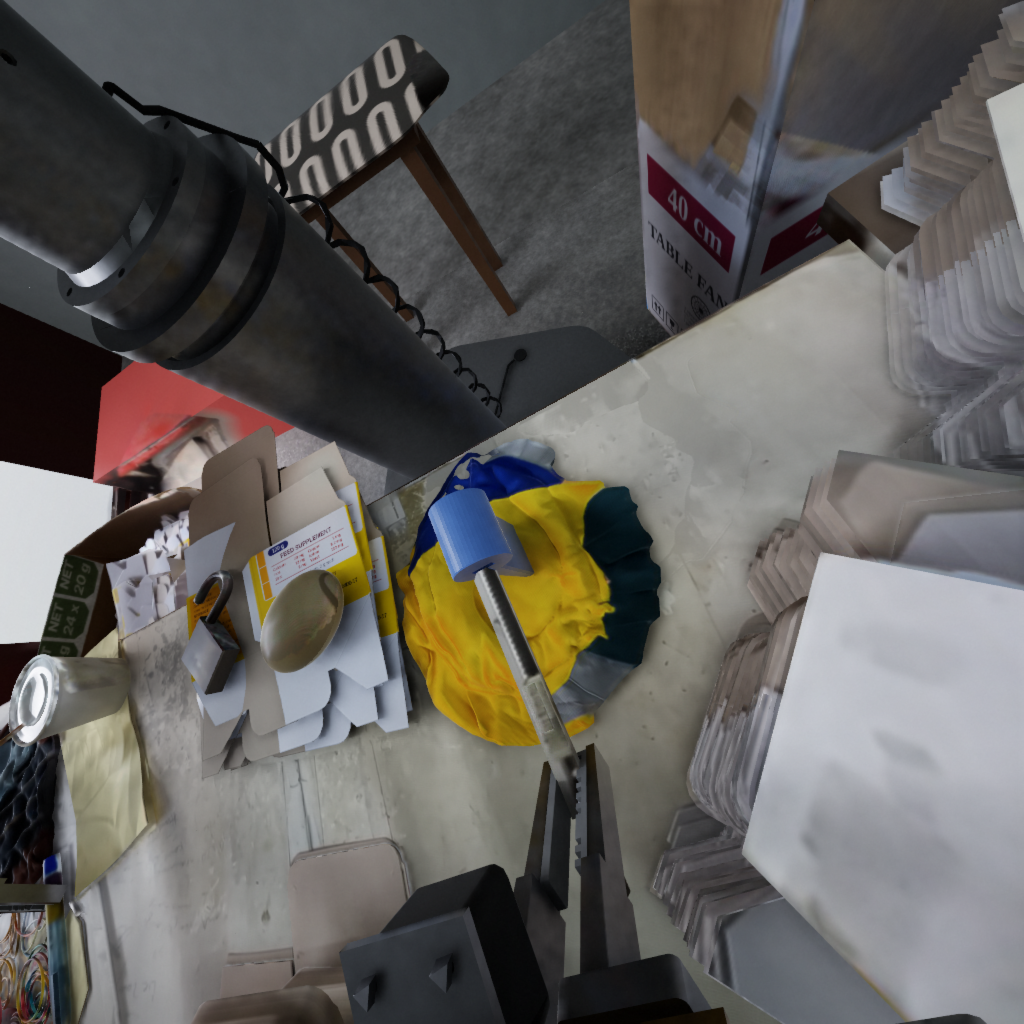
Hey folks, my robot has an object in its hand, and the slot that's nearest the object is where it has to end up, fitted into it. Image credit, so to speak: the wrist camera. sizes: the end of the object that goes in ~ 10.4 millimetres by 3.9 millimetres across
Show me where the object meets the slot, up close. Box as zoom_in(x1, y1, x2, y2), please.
zoom_in(430, 540, 550, 660)
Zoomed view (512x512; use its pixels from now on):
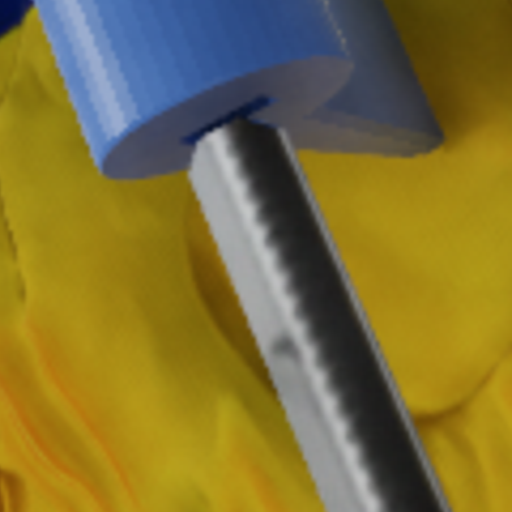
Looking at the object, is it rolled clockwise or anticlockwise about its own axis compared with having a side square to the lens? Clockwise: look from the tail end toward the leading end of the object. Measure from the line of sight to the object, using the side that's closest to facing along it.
Anticlockwise
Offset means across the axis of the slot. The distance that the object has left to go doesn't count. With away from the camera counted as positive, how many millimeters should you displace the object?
7.5 mm
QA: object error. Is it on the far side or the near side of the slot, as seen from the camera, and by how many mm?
Near side, 7.5 mm
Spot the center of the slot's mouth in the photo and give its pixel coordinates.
[228, 120]
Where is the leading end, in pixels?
[227, 129]
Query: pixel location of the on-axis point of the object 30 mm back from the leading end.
[343, 404]
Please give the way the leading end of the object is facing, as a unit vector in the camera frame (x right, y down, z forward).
[-0.41, -0.85, 0.33]
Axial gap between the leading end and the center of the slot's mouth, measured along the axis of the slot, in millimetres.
2.8 mm
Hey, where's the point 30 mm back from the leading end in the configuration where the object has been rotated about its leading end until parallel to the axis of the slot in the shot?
[340, 405]
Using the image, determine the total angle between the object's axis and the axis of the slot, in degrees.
1°
